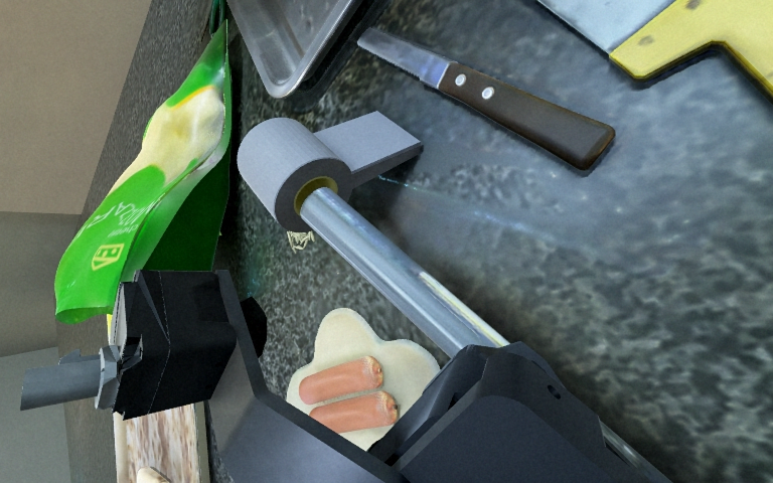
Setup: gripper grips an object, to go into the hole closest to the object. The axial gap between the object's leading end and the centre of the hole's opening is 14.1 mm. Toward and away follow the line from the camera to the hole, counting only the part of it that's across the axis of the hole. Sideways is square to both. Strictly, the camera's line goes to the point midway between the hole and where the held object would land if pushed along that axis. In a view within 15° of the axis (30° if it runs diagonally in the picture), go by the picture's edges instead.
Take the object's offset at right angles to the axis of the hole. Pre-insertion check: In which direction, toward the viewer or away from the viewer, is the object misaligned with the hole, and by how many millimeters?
Toward the viewer, 12 mm
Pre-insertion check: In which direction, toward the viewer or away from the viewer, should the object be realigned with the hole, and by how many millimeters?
Away from the viewer, 12 mm
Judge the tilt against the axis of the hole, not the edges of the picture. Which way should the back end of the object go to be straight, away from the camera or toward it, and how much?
Toward the camera, 10 degrees.
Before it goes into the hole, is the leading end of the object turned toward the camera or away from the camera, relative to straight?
toward
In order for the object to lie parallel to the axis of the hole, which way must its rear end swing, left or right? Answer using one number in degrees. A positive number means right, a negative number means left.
-5
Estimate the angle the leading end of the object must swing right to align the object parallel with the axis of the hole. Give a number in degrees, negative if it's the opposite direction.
+5
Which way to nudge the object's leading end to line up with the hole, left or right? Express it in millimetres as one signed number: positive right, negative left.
+2
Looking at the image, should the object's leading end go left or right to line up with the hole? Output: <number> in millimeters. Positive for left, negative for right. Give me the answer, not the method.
-2
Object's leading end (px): x=316, y=203
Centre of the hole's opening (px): x=316, y=197
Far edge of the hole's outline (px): x=326, y=208
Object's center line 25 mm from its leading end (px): x=346, y=230
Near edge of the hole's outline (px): x=305, y=185
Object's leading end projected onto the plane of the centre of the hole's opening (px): x=304, y=190
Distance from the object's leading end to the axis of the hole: 12 mm
